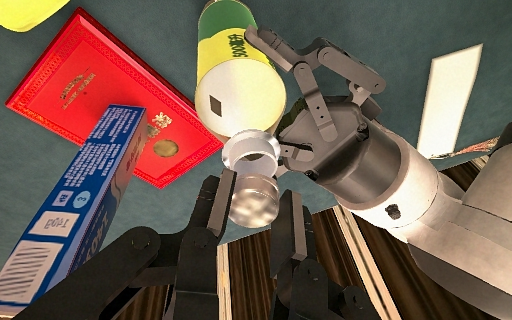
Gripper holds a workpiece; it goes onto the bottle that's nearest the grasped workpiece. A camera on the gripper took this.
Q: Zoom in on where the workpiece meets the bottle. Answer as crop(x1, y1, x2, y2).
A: crop(190, 130, 290, 230)
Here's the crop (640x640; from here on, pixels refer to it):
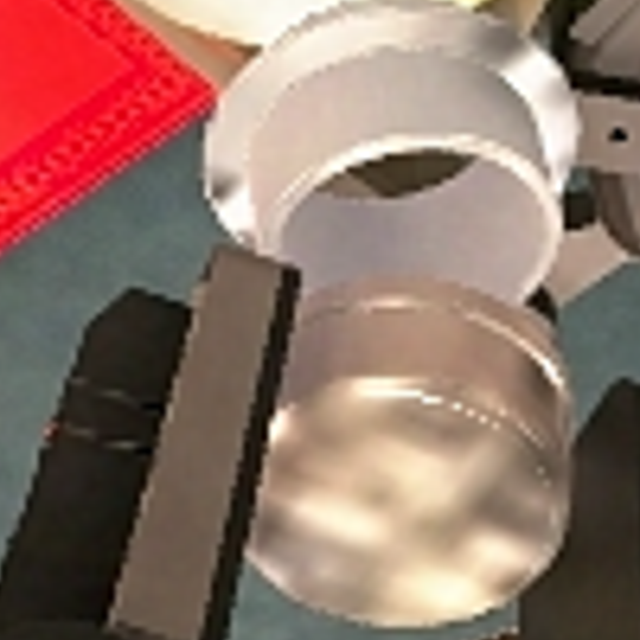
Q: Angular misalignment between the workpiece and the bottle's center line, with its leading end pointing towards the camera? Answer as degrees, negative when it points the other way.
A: -11
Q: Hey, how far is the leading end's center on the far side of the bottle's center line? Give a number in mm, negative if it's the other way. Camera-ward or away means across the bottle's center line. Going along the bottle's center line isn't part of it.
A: 12.6
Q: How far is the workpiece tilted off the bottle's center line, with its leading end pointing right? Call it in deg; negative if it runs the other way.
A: 9
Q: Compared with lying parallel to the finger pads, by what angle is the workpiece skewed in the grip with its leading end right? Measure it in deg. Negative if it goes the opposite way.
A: 0
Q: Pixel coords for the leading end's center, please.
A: (403, 406)
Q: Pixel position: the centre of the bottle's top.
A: (411, 251)
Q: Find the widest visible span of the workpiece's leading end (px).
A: 337 px
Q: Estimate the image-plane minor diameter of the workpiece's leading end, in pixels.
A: 252 px
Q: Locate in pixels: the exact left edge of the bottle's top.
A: (257, 278)
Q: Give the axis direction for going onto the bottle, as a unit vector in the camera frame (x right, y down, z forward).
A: [-0.14, -0.69, 0.71]
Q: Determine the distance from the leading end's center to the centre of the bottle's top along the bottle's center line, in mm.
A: 5.4 mm
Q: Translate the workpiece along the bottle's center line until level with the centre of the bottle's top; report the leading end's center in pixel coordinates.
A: (395, 356)
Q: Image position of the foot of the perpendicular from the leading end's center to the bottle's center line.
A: (421, 300)
